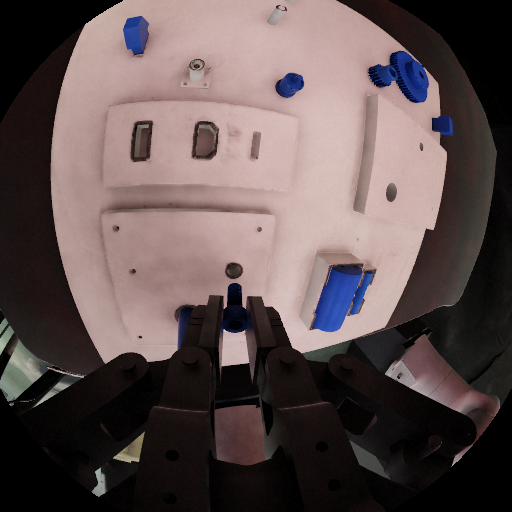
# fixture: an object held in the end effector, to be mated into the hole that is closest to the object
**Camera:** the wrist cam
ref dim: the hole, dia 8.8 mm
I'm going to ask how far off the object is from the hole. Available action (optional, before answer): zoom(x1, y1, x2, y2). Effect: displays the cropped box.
zoom(180, 240, 280, 340)
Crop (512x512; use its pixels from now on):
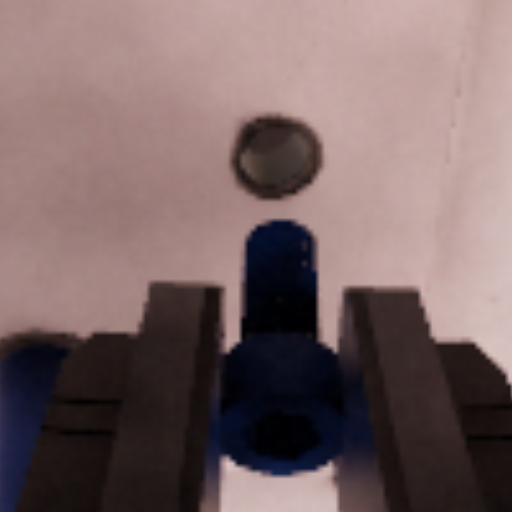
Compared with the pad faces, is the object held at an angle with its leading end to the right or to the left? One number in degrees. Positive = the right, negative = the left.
0
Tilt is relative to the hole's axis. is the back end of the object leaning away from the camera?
yes
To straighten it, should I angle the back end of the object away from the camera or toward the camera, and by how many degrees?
Toward the camera, 4 degrees
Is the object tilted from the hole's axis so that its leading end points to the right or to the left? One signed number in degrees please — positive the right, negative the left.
12
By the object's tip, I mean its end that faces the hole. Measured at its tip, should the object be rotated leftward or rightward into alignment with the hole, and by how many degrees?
Leftward, 12°
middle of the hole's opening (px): (275, 157)
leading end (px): (279, 244)
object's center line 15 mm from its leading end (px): (280, 339)
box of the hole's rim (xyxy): [242, 127, 308, 187]
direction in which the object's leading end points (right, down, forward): [-0.09, -0.51, 0.85]
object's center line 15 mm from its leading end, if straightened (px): (306, 324)
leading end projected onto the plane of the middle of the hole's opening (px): (252, 160)
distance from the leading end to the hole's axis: 3.0 mm
